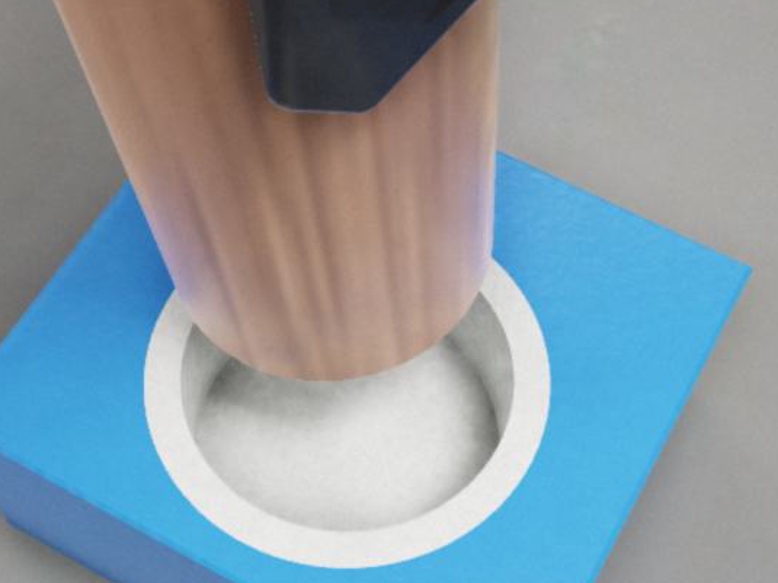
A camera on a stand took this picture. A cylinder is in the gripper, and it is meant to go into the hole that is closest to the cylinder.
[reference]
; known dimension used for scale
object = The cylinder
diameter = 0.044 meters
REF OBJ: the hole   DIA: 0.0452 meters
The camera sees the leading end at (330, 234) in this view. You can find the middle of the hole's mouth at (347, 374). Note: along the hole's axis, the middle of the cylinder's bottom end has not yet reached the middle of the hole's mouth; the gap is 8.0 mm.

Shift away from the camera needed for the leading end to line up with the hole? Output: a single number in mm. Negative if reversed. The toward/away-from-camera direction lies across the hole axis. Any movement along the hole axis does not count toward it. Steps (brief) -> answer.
Leading end at (330, 234), hole at (347, 374)
Gap along the axis ≈ 8.0 mm
Pushed straight in, it lands at (331, 265)
Its miss has a component of 109.2 px away from the camera
Scale that way ≈ 6.35 px/mm
Offset = 109.2 / 6.35 = 17.2 mm
Answer: -17.2
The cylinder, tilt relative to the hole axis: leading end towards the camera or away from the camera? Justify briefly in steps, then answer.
Leading end at (330, 234)
20 mm back along its center line: (315, 153)
If it were straight, that would be at (328, 147)
The difference has a component of 5.5 px towards the camera
At about 6.72 px/mm, that's 5.5 / 6.72 = 0.8 mm
Its tail end leans asin(0.8 / 20) = 2° that way, so its leading end points away from the camera
Answer: Away
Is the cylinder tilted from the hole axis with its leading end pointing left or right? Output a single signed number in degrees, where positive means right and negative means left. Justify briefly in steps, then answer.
Leading end at (330, 234)
20 mm back along its center line: (315, 153)
If it were straight, that would be at (328, 147)
The difference has a component of 12.8 px left
At about 8.18 px/mm, that's 12.8 / 8.18 = 1.6 mm
Its tail end leans asin(1.6 / 20) = 5° that way, so its leading end points right
Answer: 5
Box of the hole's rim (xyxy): [180, 232, 514, 531]
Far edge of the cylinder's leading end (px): (327, 99)
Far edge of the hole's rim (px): (344, 232)
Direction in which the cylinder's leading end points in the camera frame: [0.05, 0.40, 0.92]
